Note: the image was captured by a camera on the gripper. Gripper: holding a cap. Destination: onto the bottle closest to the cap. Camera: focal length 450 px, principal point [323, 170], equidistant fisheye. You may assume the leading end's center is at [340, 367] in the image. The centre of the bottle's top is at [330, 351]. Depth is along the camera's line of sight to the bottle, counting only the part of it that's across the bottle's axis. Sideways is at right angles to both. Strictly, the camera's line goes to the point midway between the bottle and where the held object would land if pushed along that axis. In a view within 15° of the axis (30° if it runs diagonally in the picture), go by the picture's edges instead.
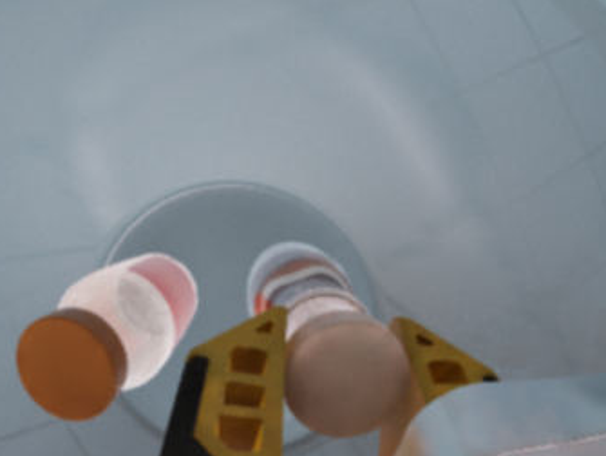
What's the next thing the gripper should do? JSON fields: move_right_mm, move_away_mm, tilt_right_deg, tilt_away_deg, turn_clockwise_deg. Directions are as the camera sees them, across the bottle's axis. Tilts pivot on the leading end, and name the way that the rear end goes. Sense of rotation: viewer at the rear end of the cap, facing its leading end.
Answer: {"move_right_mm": -0.1, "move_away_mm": 0.2, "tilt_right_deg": 2, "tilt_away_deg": 0, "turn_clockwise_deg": 0}
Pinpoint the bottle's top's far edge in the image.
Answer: [354, 390]
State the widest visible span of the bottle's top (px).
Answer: 100 px
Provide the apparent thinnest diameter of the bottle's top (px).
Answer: 92 px
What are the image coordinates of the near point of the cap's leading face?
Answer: [311, 317]
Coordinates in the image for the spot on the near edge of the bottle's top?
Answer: [306, 309]
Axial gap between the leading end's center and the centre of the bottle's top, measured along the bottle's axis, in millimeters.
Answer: 18.0 mm
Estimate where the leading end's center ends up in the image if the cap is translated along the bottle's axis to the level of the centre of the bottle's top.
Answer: [330, 351]
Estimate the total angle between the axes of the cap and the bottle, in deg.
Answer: 1.6 degrees
